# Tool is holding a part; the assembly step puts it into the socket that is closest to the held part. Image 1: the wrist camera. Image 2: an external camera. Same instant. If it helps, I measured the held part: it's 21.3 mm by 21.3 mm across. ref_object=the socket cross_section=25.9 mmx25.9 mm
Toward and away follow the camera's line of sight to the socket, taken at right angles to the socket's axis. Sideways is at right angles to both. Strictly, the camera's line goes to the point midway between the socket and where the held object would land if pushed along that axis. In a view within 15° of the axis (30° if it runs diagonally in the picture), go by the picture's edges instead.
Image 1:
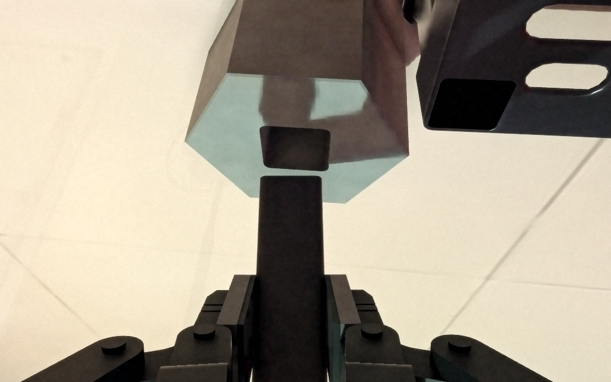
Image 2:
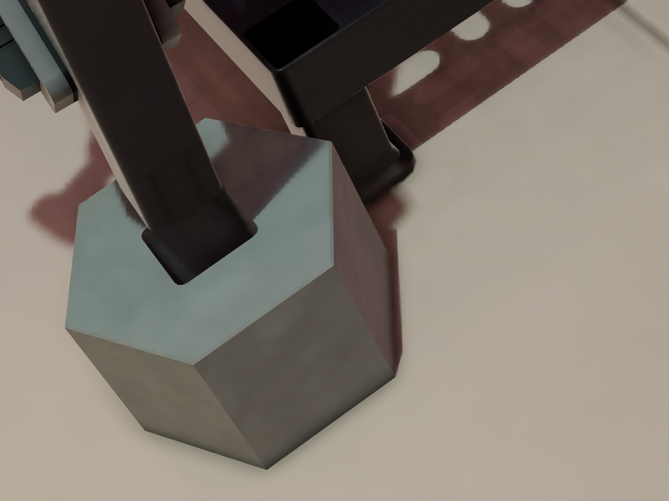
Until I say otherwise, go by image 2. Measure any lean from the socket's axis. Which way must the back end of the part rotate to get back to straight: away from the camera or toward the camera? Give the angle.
Away from the camera, 4°
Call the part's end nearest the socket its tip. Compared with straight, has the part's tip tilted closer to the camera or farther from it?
Farther from the camera.
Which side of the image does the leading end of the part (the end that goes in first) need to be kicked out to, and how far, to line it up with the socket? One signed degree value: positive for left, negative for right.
-5°
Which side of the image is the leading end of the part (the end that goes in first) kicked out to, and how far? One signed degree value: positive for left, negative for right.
5°
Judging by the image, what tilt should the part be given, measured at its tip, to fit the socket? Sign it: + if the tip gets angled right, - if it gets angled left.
5°
